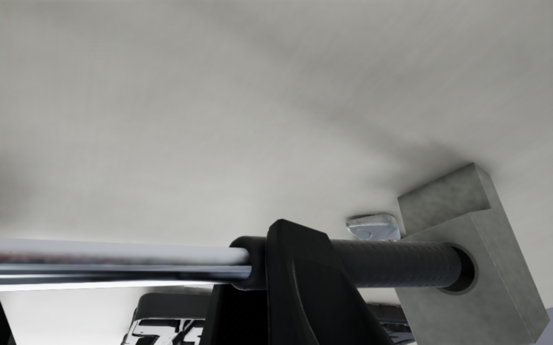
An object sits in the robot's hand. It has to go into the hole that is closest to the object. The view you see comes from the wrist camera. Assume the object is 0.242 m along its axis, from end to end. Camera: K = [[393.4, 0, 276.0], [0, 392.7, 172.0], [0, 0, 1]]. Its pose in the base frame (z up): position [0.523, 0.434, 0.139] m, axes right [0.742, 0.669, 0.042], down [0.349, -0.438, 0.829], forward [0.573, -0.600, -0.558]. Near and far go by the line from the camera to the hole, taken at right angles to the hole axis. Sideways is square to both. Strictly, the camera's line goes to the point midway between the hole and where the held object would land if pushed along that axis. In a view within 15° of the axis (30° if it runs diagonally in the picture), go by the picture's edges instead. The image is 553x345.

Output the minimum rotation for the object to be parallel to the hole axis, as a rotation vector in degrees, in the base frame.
[0, 9, -1]

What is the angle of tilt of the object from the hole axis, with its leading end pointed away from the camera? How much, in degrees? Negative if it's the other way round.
-0.5

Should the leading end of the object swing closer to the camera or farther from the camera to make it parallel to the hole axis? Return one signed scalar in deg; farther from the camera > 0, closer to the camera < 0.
+0.5

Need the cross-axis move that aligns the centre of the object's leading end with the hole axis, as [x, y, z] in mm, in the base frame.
[1.3, 2.0, 3.3]

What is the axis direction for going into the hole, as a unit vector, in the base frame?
[0.93, 0.00, -0.36]

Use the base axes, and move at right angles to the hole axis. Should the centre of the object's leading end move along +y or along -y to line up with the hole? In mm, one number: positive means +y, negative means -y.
+2.0

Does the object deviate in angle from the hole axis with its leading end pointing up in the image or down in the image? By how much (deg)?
Down, 9.6°

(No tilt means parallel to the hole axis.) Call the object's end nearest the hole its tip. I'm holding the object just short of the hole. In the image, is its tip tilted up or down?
Down

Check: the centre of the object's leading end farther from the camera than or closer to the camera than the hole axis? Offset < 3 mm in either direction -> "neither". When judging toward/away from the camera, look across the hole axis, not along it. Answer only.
neither

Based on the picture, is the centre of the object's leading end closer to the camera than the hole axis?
No

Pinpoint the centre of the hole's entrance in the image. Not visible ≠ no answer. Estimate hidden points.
(450, 268)

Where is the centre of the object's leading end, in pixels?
(440, 264)

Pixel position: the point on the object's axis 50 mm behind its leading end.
(387, 263)

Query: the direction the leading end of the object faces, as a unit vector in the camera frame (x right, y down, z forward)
[0.73, 0.16, 0.66]

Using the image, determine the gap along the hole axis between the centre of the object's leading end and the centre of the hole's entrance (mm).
5.0 mm

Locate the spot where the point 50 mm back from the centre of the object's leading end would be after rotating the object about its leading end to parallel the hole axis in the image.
(396, 282)

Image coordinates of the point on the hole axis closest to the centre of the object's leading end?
(446, 270)

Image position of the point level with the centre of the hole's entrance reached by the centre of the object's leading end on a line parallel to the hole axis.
(443, 263)
